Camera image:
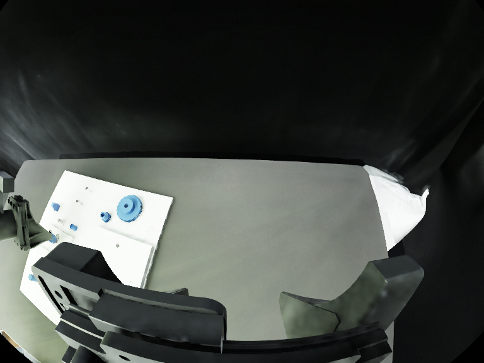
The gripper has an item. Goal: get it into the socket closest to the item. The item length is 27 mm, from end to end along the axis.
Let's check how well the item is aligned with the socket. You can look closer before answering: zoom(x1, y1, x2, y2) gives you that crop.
zoom(0, 180, 100, 280)
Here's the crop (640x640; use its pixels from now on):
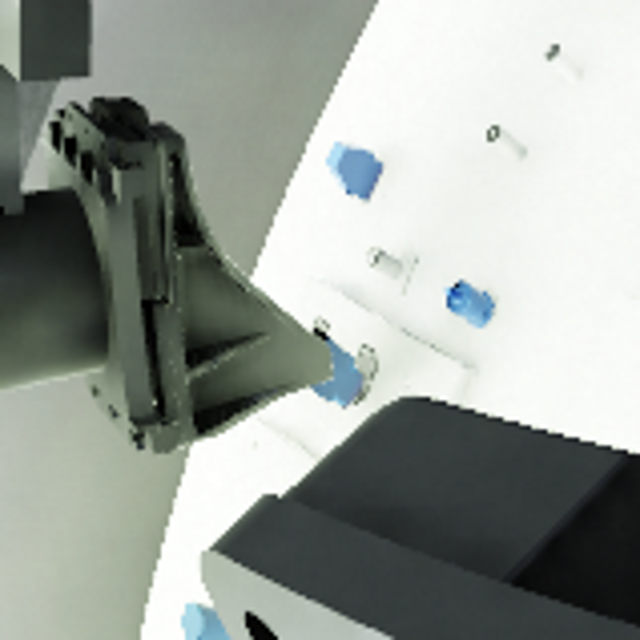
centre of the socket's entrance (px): x=361, y=376
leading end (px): x=352, y=390
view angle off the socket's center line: 50°
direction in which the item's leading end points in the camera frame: [-0.01, 0.68, 0.73]
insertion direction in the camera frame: [-0.03, 0.51, 0.86]
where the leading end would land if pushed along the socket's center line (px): x=363, y=395
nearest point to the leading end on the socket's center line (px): x=350, y=370
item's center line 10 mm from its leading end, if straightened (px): x=334, y=382
